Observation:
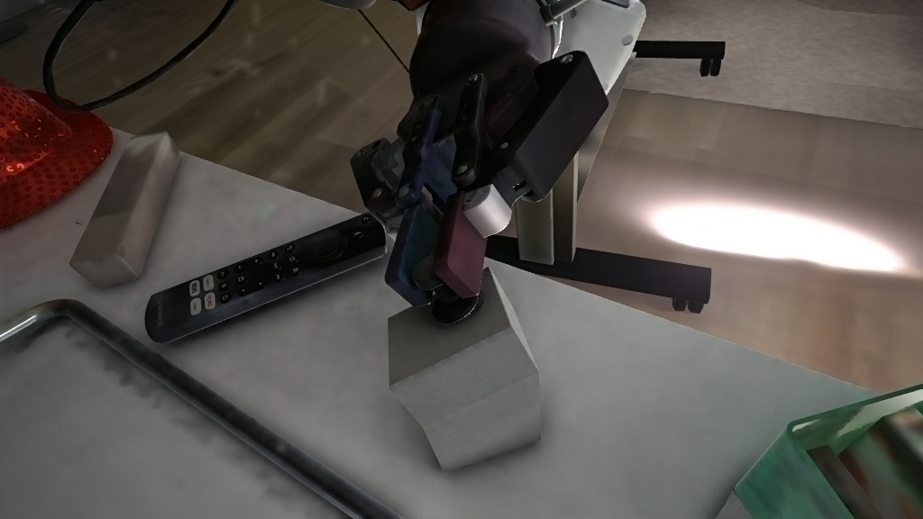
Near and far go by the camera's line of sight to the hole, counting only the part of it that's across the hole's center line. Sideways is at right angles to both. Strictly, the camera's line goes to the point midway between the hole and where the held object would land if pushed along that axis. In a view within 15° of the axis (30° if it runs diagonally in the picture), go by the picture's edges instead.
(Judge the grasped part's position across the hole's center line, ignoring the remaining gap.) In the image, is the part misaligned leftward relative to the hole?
Yes
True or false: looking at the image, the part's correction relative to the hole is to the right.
True
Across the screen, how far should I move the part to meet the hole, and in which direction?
1 mm to the right
